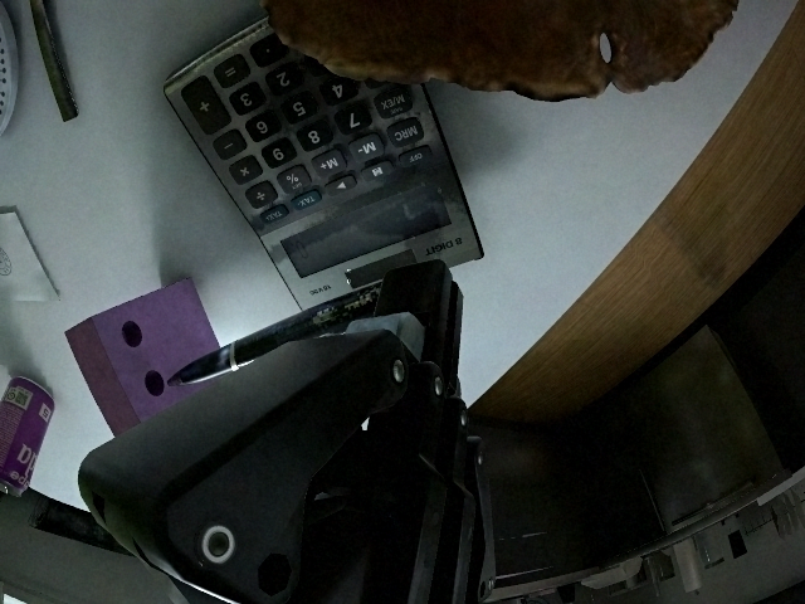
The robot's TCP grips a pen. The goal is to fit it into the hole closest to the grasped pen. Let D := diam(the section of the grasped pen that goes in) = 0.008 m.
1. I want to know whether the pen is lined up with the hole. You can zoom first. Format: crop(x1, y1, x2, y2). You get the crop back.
crop(100, 300, 230, 430)
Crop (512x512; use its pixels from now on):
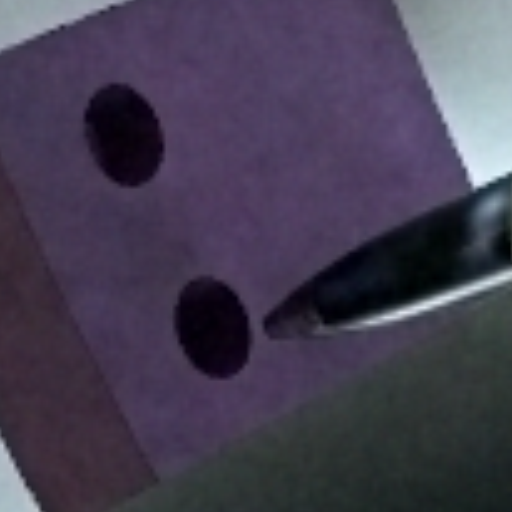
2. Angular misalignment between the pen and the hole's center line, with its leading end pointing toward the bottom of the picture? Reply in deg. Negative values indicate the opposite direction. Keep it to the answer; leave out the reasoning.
3.2
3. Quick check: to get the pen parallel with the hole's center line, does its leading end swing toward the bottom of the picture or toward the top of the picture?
up
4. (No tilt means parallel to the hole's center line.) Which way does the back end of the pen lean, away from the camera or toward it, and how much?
Toward the camera, 5.6 degrees.
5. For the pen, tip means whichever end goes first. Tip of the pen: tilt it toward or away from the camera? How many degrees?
Toward, 5.6°
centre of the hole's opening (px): (213, 327)
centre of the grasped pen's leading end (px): (272, 326)
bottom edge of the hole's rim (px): (229, 377)
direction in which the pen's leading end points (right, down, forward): [-0.90, 0.34, 0.28]
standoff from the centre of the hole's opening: 11 mm
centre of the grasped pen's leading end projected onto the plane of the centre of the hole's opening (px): (217, 342)
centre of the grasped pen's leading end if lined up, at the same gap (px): (269, 310)
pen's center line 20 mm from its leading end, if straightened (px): (381, 294)
